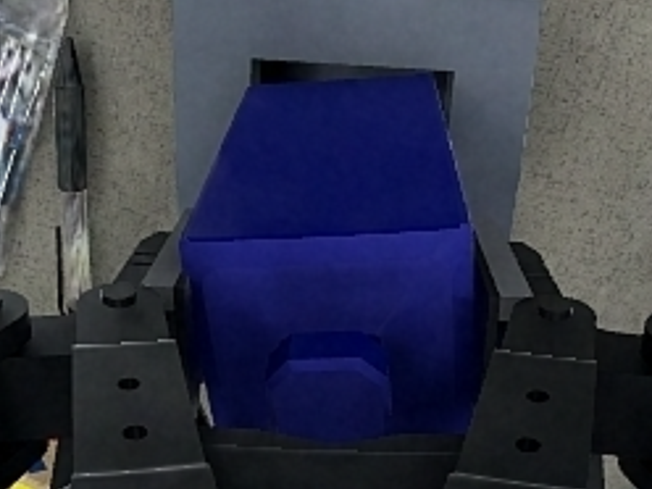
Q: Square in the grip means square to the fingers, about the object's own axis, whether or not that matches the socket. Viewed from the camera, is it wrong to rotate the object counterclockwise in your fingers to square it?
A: Yes

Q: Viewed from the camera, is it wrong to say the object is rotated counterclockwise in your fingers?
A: No

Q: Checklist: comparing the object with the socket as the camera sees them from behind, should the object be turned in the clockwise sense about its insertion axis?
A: Yes

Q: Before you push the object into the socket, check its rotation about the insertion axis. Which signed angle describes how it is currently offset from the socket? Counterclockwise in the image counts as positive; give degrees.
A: +7.2°

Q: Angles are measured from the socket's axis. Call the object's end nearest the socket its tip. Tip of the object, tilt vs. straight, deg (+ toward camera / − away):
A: -1.9°

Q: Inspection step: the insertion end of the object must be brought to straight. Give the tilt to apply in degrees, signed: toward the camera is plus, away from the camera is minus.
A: 1.9°

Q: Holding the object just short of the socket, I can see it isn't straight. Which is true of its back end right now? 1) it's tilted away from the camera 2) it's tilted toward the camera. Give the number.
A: 2
